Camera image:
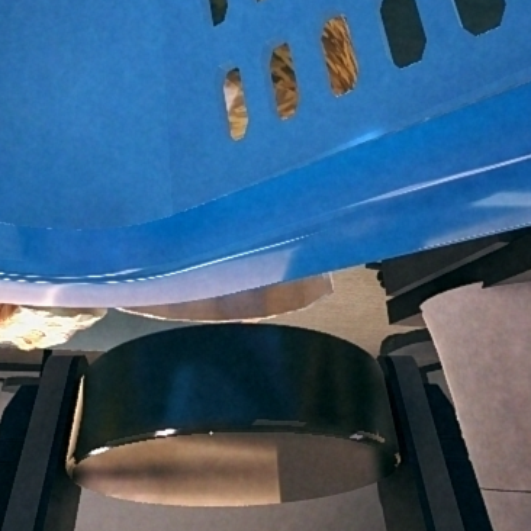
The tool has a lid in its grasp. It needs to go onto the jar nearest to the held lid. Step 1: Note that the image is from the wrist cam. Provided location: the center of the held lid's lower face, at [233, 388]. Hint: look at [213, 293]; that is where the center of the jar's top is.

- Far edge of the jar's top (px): [215, 322]
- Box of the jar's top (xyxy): [90, 249, 333, 322]
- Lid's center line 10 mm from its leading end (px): [234, 436]
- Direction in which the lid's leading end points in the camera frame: [-0.03, -0.77, 0.64]
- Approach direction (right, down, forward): [-0.02, -0.90, 0.44]
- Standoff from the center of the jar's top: 22 mm
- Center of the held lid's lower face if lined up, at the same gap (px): [212, 389]
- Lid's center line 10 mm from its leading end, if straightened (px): [234, 438]
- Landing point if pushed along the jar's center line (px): [233, 293]
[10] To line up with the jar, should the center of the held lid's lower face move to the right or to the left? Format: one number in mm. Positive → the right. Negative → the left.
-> -5
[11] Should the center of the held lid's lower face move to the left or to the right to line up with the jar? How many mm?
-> 5 mm left
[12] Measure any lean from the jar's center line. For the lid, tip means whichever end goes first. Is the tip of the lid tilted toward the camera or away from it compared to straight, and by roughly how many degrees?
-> Away from the camera, 14°
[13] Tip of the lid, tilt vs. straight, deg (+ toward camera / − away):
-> -14°
